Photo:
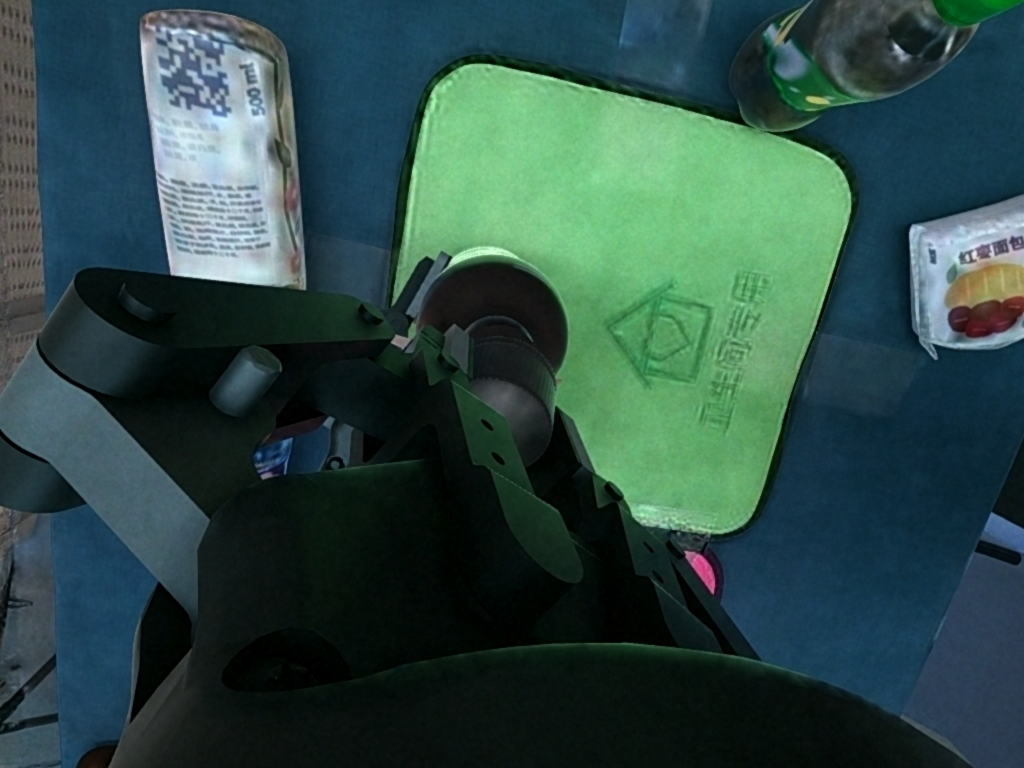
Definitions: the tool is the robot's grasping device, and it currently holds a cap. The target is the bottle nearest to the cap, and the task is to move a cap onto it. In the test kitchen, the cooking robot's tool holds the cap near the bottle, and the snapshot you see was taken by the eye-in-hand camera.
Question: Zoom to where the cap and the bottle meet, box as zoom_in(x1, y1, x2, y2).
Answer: zoom_in(420, 320, 600, 500)
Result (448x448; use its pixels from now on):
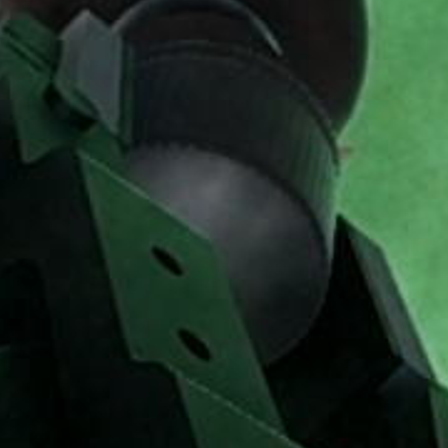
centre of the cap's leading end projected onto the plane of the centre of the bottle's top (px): (194, 120)
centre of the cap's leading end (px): (203, 159)

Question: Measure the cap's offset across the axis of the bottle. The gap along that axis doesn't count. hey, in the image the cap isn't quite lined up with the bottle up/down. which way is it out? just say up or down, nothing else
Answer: down

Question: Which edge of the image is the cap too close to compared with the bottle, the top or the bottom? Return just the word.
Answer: bottom
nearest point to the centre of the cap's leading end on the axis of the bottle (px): (205, 154)

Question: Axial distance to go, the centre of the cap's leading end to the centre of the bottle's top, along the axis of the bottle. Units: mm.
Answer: Hard to tell when looking along the axis: probably 7 to 26 mm. A look from the side would help.

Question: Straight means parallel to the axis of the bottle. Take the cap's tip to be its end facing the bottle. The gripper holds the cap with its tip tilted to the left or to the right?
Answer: The tip is tilted to the right.

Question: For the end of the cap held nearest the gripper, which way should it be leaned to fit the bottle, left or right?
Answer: right
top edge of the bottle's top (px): (195, 11)
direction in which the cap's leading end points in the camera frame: [0.10, -0.53, 0.84]
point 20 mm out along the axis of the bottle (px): (205, 155)

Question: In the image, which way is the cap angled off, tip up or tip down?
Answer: Tip up

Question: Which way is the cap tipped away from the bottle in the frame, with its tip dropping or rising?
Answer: rising
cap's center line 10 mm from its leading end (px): (192, 206)
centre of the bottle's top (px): (196, 116)
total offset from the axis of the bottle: 0.7 mm
